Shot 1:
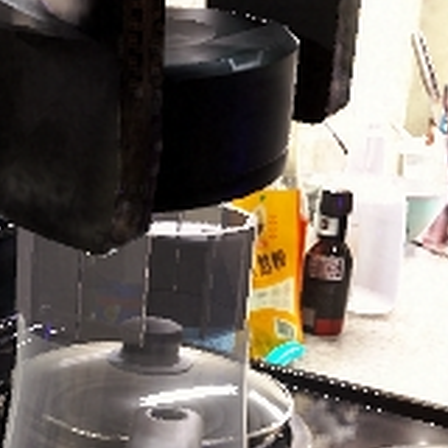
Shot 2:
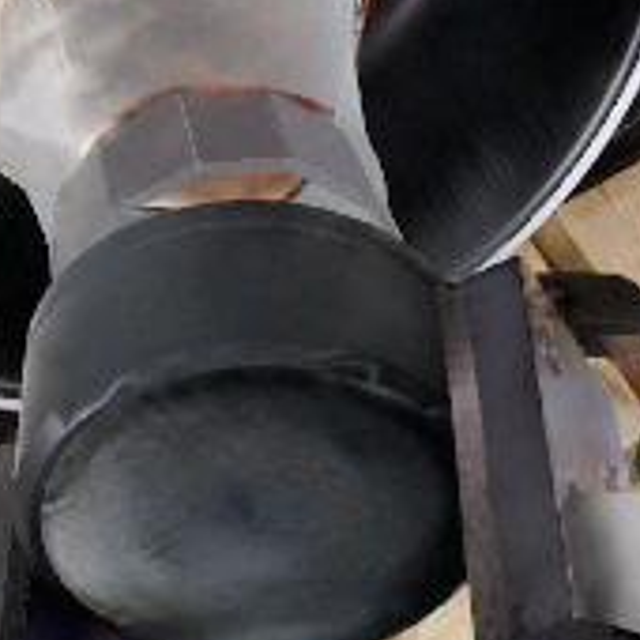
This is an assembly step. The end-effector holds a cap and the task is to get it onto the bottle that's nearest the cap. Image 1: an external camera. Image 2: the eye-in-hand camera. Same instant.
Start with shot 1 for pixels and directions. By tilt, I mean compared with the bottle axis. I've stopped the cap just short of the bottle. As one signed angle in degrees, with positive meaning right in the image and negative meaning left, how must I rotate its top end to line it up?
2°
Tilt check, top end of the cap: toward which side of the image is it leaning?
Left
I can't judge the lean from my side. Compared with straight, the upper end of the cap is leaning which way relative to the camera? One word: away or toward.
toward
